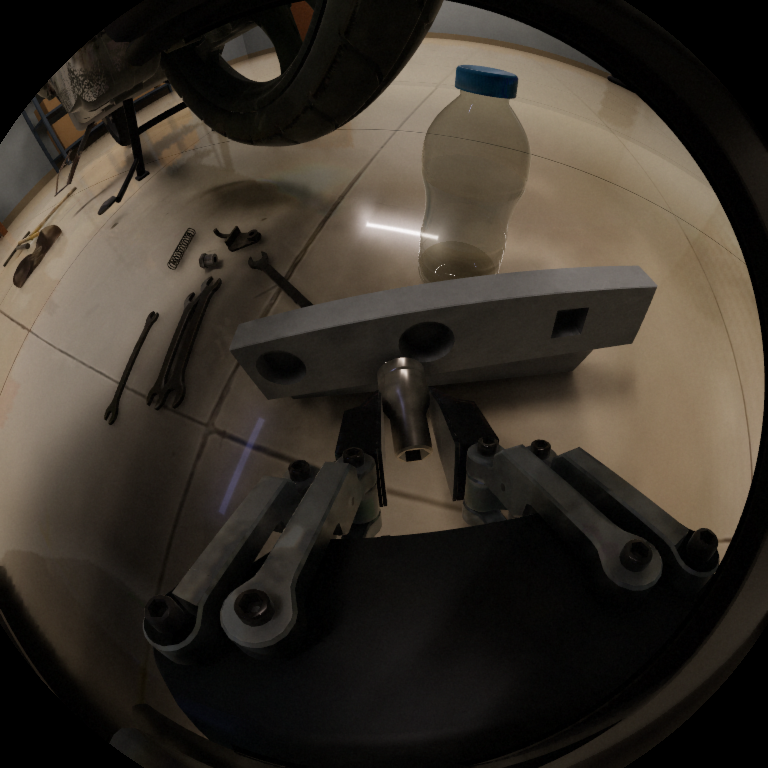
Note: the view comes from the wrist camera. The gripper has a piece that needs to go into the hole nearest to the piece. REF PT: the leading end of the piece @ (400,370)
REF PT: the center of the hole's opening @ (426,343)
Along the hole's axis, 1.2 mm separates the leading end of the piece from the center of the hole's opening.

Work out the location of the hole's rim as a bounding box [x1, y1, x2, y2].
[398, 321, 454, 362]
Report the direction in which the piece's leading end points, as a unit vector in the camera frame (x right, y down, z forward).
[-0.10, -0.79, 0.60]
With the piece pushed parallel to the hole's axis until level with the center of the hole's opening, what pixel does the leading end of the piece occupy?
(399,368)
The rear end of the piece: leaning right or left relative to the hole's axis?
Right
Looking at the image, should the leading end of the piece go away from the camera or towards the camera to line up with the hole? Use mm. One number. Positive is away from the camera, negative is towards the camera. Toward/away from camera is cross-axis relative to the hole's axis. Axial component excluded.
-13
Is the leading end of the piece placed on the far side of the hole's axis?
Yes
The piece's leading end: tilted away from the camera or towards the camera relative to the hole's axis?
Towards
